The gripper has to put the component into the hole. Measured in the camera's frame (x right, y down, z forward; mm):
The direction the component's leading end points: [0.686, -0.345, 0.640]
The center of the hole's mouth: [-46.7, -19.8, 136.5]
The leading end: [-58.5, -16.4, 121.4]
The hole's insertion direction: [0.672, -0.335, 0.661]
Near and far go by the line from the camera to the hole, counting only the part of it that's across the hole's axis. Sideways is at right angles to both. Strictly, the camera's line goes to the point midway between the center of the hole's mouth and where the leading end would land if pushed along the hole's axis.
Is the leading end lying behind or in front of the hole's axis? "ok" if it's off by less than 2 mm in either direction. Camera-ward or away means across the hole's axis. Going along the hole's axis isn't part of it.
In front
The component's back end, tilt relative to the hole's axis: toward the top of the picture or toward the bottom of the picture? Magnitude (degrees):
Down, 1 degree
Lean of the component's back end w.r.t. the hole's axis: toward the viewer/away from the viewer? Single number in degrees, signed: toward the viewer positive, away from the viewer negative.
-1
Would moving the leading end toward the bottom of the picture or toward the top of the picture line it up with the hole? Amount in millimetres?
Down, 3 mm
